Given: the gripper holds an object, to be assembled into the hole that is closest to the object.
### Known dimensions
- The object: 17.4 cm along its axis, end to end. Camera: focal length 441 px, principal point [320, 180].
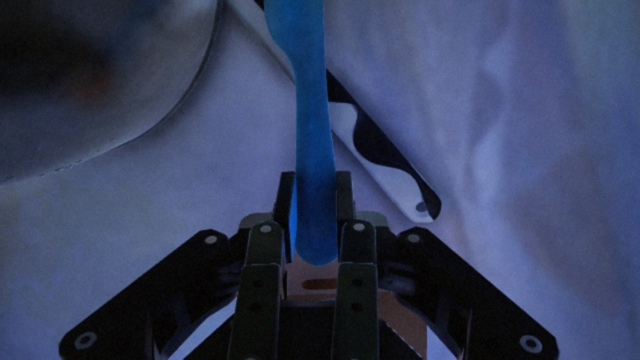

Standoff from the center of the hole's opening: 0.0092 m
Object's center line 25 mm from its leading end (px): [316, 215]
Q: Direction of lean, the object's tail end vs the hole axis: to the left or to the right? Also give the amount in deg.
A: 1.2° right
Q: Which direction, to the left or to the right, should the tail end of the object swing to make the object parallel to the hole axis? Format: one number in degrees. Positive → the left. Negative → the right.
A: 1.2
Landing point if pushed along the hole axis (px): [320, 283]
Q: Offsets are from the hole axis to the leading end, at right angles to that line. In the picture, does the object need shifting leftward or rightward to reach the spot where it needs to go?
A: It needs shifting rightward.
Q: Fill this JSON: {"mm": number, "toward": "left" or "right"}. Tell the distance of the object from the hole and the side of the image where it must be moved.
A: {"mm": 3.2, "toward": "right"}
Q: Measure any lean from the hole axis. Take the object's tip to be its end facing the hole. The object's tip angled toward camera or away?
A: toward
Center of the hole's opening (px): [327, 283]
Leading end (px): [319, 266]
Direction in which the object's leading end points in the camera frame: [0.04, 0.97, 0.24]
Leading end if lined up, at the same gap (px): [325, 266]
